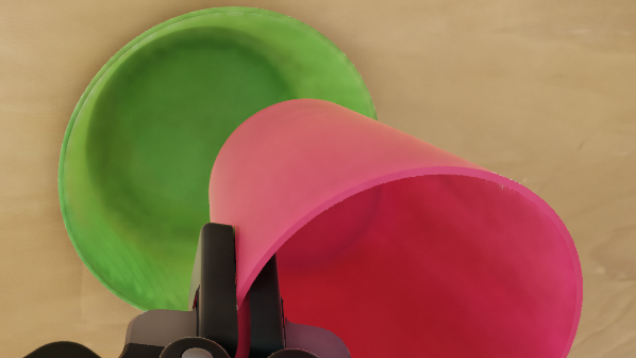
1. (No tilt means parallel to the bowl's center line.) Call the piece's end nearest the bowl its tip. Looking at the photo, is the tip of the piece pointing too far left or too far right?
It's pointing too far right.
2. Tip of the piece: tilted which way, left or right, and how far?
4.3° to the right
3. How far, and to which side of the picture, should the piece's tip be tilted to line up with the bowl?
4.3° to the left
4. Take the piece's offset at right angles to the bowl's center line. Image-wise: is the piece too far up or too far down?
Too far up
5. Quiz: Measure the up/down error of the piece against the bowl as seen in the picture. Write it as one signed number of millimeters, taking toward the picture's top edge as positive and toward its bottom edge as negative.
+9.9 mm
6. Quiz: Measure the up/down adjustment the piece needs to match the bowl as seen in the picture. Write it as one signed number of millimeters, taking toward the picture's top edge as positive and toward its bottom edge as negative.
-9.9 mm
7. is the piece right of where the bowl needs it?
yes
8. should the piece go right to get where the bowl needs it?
no
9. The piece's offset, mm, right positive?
12.8 mm
